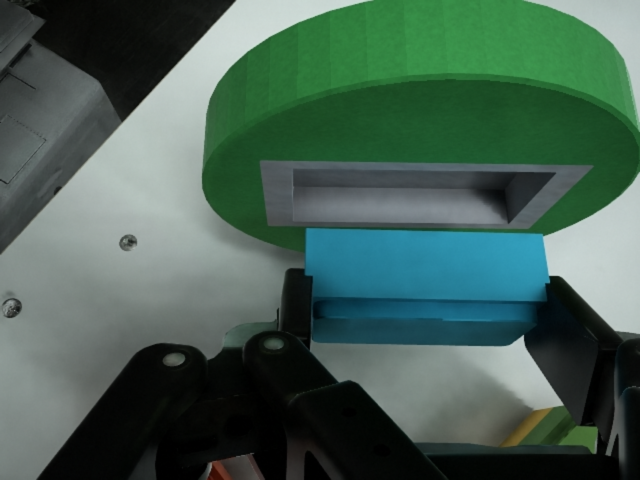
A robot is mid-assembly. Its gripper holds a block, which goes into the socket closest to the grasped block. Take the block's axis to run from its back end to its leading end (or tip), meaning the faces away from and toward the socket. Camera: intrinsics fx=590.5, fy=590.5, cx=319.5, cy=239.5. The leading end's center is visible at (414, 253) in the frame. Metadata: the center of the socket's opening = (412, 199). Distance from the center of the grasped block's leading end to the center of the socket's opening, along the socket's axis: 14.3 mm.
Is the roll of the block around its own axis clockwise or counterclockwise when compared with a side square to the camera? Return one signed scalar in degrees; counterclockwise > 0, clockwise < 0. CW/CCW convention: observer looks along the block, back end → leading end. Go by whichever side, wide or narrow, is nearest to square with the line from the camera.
-11.4
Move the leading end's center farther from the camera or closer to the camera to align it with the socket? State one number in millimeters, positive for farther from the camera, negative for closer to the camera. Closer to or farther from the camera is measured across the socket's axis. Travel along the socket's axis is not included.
-7
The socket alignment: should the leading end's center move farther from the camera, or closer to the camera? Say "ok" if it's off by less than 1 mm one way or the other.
Closer
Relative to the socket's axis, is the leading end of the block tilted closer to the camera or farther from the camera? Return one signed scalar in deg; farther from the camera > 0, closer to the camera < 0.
+4.4
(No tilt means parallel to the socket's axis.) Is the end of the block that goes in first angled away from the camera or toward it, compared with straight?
away
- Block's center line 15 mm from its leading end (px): (417, 302)
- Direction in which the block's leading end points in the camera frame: [0.01, -0.91, 0.41]
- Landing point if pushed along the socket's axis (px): (411, 208)
